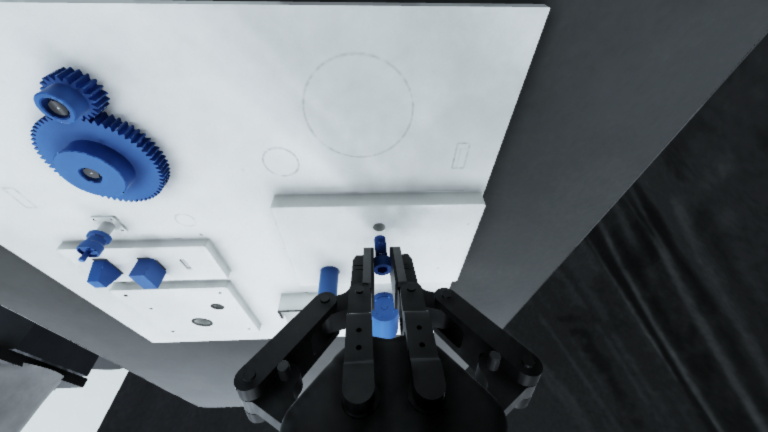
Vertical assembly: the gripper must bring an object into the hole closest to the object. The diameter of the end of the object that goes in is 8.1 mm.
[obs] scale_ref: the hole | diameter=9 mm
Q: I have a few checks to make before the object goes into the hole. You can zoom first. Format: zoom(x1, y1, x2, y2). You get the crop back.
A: zoom(340, 190, 440, 290)
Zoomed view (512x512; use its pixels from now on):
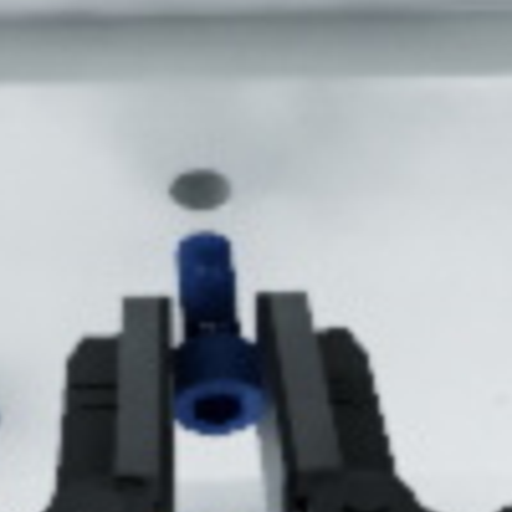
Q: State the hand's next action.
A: Swing the object's rear end 2.5° to the left and 3.2° further from the camera, pivoting on its leading end. Shift the object 3.8 mm nearer to the camera. Then slide it straight in.
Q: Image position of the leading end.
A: (203, 248)
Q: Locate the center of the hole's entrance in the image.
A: (200, 191)
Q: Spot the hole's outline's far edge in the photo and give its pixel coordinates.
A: (201, 211)
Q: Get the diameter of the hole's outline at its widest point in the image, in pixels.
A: 61 px
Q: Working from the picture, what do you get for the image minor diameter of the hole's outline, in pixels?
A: 40 px
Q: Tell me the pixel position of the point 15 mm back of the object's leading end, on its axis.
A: (211, 330)
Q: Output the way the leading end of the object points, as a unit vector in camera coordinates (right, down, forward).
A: [-0.08, -0.69, 0.72]
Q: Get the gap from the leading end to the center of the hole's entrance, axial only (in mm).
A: 7.5 mm
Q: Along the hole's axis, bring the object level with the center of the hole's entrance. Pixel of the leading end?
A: (201, 207)
